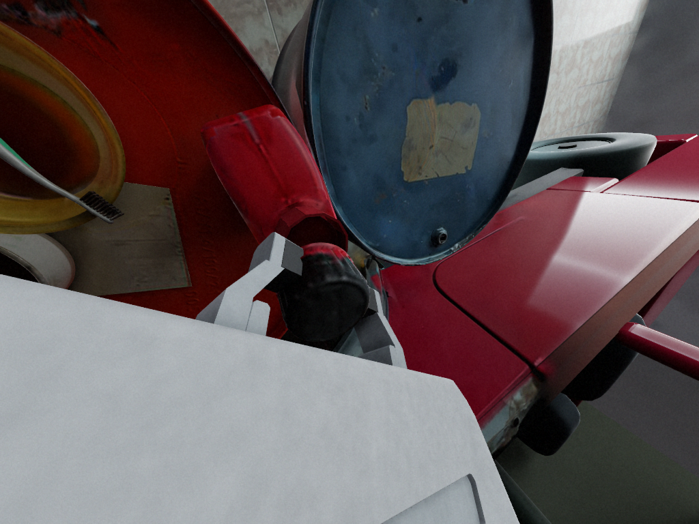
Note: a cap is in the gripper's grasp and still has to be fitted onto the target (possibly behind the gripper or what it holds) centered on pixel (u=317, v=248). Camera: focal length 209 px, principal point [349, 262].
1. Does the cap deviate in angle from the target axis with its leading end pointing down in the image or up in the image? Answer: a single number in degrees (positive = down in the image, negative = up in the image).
-5
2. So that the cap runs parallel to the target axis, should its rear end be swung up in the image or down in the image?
Up
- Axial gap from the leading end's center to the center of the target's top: 4.6 mm
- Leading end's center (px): [316, 279]
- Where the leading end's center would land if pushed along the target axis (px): [313, 275]
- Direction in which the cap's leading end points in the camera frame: [-0.39, -0.48, 0.79]
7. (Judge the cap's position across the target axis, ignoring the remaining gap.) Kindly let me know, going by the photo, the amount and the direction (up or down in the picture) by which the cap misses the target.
Down, 16.3 mm
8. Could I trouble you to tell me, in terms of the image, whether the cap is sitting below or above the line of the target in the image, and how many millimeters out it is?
Below, 16.3 mm
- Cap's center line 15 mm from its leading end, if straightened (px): [326, 292]
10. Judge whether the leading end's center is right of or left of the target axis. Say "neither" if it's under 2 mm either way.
Left
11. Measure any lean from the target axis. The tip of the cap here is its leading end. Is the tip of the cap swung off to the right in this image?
Yes.
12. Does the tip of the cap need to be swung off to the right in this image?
No.
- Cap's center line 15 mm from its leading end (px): [324, 295]
